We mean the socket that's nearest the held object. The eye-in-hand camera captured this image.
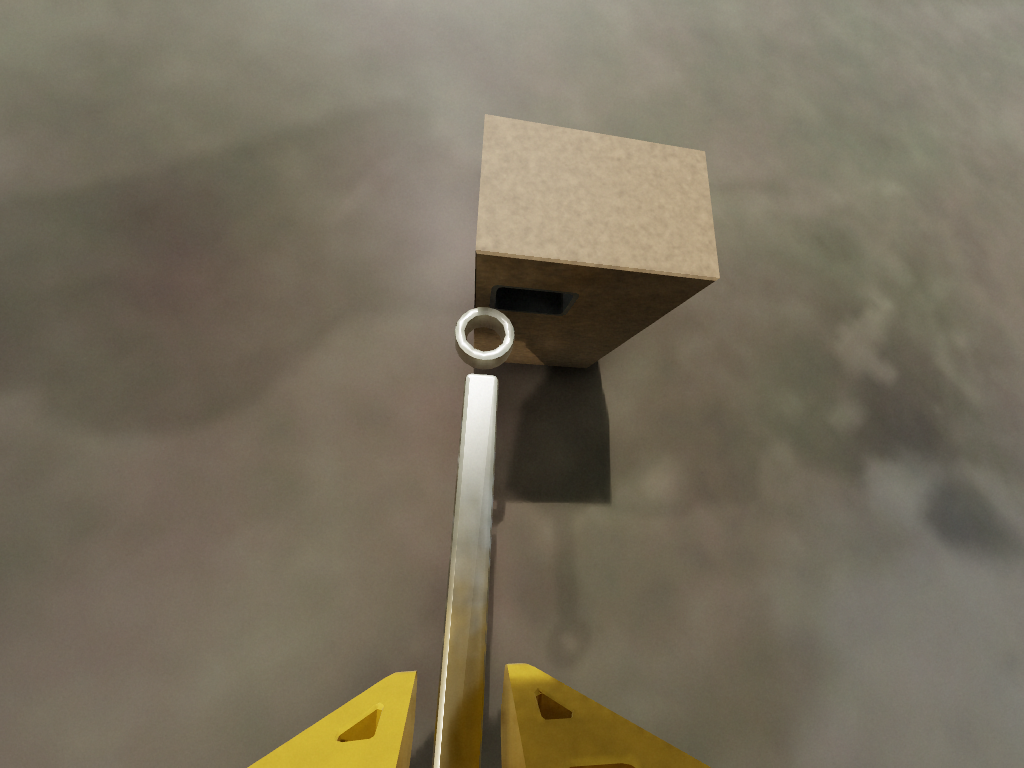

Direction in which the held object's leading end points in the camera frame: [0.03, -0.95, 0.32]
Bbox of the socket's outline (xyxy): [493, 286, 575, 314]
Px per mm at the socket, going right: 3.6
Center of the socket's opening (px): (532, 301)
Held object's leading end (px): (486, 312)
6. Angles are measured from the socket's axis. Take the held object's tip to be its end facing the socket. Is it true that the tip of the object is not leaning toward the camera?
Yes
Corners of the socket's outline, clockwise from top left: (497, 286), (575, 294), (561, 314), (493, 308)
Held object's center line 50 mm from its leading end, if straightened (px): (474, 517)
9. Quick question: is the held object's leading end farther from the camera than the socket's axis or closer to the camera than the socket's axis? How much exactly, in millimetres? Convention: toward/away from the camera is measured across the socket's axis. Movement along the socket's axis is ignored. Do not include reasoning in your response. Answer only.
Closer, 3.7 mm
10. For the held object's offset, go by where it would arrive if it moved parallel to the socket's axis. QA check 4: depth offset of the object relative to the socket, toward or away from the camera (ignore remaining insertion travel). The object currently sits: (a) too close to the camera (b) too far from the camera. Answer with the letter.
a
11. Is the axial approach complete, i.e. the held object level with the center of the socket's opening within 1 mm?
No
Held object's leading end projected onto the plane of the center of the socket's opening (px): (487, 293)
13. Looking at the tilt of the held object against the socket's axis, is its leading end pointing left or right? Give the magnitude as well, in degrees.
0°
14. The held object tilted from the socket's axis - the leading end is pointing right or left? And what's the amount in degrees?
0°
